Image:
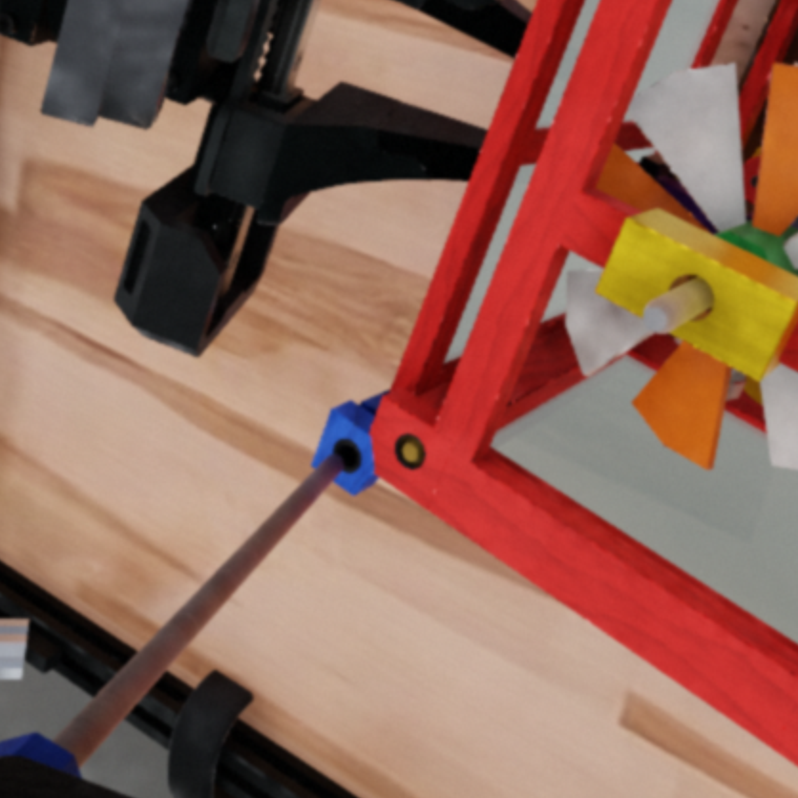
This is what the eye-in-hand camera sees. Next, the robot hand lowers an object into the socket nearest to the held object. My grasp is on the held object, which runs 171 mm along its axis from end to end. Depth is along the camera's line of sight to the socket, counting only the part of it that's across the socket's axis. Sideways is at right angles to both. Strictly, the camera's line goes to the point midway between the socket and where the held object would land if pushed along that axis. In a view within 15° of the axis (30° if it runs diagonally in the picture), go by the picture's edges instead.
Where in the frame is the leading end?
[338, 459]
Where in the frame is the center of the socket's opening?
[347, 455]
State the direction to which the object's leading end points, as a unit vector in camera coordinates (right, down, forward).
[0.17, -0.03, 0.99]
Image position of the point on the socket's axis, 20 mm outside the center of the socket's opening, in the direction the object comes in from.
[292, 483]
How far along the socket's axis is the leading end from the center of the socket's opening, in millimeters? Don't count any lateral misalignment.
4 mm
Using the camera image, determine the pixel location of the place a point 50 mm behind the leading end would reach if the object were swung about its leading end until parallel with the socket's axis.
[181, 539]
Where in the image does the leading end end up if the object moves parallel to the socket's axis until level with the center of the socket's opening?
[347, 455]
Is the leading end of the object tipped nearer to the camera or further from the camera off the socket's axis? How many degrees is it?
further, 20.1°
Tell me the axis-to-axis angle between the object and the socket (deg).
21.4°
